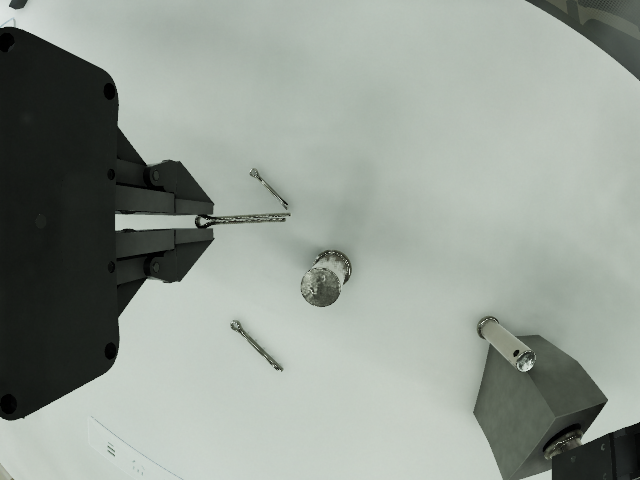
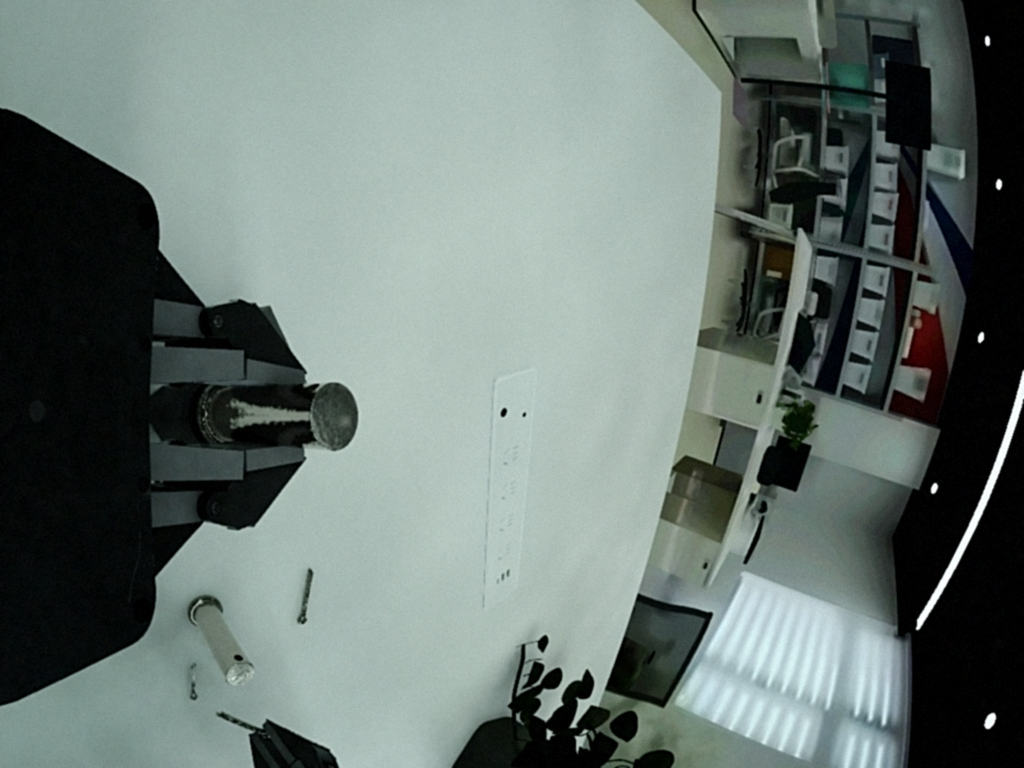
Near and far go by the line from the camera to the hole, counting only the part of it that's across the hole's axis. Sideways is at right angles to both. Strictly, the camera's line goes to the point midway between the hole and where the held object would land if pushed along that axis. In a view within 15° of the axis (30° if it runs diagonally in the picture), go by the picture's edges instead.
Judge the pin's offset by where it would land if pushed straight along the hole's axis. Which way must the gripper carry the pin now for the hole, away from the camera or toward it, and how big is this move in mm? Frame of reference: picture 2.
Toward the camera, 1.0 mm.

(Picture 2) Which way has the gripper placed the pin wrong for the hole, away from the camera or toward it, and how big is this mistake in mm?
Away from the camera, 1.0 mm.

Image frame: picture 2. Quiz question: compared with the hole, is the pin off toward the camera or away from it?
Away from it

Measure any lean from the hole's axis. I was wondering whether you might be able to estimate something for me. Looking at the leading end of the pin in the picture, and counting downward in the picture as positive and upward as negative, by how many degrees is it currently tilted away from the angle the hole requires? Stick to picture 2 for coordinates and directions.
+4°

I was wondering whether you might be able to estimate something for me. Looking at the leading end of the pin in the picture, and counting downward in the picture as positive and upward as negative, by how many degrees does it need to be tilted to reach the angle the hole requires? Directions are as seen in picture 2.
-4°

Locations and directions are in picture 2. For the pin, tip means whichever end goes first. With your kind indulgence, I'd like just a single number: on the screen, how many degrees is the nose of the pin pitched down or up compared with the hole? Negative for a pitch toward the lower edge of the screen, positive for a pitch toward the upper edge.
-4°

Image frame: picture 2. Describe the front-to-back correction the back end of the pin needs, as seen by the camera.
Leaning toward the camera

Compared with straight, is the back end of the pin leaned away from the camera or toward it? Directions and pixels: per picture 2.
Away from the camera
